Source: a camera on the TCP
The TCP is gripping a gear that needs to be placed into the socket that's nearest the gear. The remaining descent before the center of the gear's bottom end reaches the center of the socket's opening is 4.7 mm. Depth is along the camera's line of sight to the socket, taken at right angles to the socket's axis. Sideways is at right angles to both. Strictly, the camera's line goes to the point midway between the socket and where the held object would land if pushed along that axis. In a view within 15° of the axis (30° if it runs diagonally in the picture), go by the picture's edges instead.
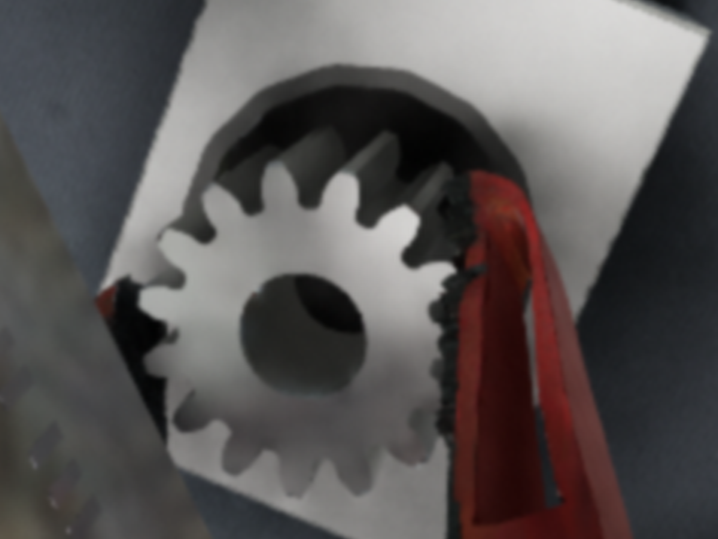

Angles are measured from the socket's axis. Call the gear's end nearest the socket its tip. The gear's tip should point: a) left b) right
a
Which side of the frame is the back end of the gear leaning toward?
Left
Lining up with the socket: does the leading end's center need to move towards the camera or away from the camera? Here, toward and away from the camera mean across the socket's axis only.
towards
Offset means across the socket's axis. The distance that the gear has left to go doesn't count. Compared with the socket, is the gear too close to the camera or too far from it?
Too far
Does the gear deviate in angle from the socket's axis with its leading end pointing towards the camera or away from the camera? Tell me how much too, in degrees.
towards, 4 degrees
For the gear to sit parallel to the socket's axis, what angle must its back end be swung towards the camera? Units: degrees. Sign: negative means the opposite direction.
4
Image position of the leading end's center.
[348, 279]
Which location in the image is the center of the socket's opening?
[356, 244]
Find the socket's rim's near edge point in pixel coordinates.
[425, 100]
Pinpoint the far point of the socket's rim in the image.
[292, 380]
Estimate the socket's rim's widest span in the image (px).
317 px
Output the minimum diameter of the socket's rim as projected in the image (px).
306 px
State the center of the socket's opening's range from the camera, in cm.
19.9 cm
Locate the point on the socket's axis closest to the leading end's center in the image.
[353, 252]
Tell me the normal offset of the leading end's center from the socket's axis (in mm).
4 mm
